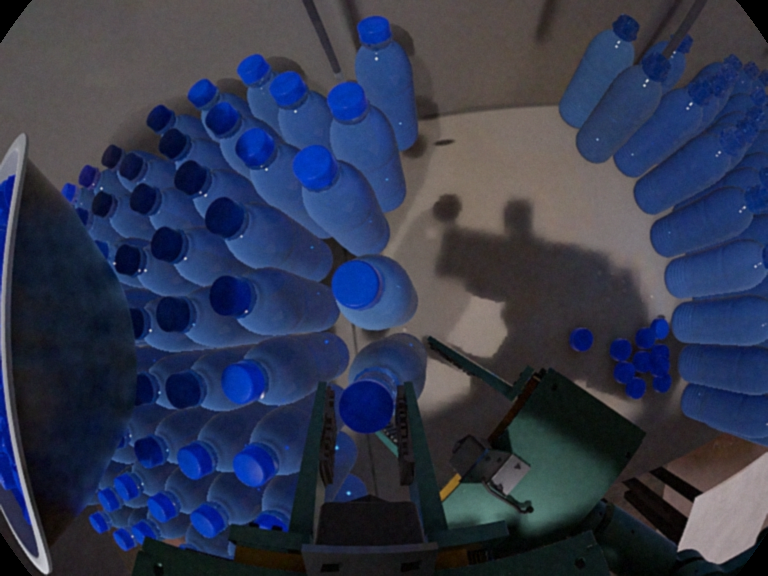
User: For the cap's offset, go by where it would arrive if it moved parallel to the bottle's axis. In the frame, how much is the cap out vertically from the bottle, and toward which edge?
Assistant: 2.8 mm, toward the bottom edge
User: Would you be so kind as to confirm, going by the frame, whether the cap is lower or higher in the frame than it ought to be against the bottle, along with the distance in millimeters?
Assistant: Lower, 2.8 mm
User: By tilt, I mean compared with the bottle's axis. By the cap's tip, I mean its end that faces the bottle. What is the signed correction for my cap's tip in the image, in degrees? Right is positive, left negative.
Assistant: 11°
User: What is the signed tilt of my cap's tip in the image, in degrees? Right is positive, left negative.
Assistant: -11°
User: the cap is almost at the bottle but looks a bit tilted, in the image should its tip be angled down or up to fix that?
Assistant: its tip should be angled up.
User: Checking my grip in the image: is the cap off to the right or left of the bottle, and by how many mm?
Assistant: Left, 1.9 mm
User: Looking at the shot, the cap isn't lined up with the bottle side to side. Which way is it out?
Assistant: Left
